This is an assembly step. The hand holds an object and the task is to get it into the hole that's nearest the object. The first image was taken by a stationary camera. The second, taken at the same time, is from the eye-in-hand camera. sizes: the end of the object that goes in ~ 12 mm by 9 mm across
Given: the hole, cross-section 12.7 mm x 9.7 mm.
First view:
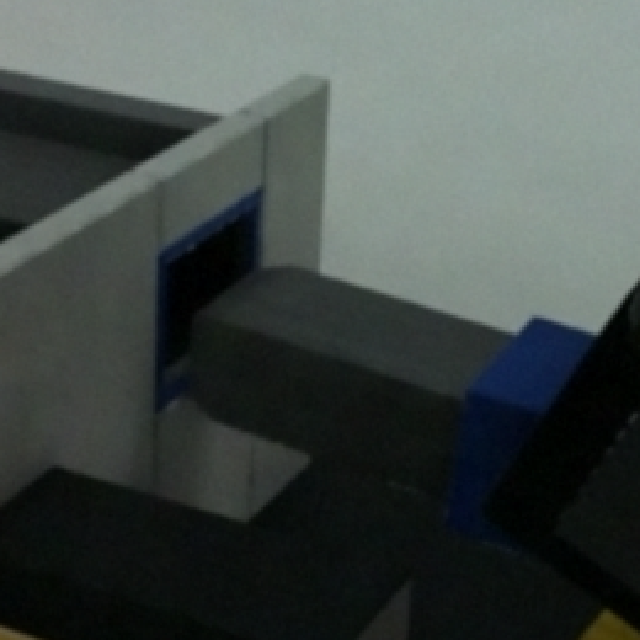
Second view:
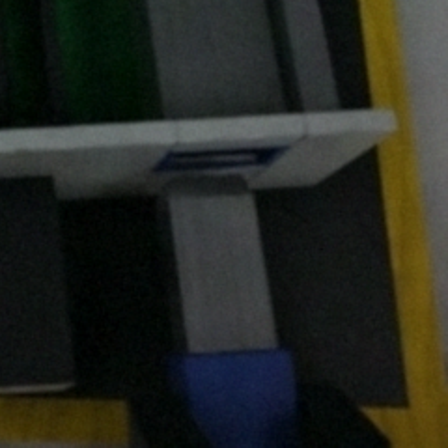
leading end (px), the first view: [218, 330]
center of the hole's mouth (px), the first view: [210, 298]
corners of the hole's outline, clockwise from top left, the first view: [170, 266], [252, 211], [248, 327], [167, 389]
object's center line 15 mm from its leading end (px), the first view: [391, 387]
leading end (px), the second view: [200, 178]
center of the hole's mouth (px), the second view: [219, 159]
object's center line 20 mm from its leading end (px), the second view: [222, 328]
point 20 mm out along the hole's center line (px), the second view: [244, 307]
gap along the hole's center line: 2.4 mm
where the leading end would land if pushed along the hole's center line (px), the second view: [197, 162]
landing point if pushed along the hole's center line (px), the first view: [192, 323]
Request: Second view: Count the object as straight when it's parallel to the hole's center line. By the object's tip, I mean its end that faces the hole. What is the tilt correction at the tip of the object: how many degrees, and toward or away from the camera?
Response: 4° away from the camera
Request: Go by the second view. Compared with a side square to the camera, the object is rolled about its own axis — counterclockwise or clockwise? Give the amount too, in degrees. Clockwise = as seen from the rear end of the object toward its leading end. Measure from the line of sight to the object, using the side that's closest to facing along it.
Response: 13° clockwise
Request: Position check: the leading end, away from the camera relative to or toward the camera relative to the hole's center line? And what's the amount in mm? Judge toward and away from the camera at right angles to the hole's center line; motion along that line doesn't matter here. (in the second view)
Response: 0.3 mm away
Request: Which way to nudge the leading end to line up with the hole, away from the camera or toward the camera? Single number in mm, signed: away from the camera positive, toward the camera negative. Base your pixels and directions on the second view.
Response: -0.3
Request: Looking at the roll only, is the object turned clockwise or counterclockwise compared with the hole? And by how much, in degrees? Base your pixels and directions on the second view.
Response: 1° counterclockwise
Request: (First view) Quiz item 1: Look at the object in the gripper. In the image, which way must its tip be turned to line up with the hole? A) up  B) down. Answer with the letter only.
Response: B
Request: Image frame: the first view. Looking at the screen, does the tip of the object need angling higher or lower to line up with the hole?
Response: Lower
